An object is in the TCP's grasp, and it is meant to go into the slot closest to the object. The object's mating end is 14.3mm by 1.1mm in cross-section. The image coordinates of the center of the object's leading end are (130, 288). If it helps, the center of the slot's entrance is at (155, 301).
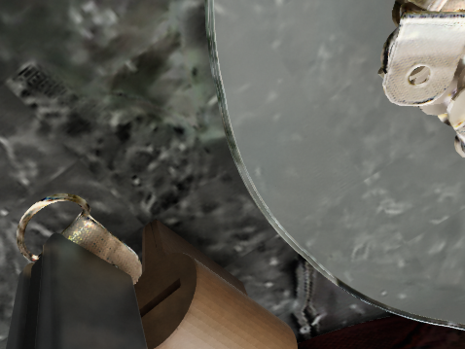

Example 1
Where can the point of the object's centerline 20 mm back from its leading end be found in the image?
(64, 237)
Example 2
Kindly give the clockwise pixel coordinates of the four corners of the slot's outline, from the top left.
(132, 315), (179, 277), (180, 286), (132, 324)
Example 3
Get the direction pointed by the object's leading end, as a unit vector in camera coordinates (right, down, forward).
[0.70, 0.59, 0.41]
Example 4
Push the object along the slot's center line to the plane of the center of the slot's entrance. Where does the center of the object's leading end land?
(155, 303)
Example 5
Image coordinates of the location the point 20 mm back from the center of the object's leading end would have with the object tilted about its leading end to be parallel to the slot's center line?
(61, 244)
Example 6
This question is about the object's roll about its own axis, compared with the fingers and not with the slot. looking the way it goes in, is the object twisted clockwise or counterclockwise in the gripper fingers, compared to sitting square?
counterclockwise
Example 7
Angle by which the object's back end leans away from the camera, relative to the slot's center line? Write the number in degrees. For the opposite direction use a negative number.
1
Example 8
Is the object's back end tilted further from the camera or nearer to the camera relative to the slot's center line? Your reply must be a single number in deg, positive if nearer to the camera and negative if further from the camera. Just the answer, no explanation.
-1
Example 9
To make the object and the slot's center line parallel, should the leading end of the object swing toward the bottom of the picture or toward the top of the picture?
up
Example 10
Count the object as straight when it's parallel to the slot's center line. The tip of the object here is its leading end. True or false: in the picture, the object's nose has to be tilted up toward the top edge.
True
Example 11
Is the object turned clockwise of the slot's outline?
No.
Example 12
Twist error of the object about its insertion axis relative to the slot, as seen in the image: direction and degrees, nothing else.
counterclockwise 12°
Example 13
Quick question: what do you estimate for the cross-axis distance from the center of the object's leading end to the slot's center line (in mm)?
0.6
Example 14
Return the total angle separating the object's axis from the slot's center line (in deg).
5
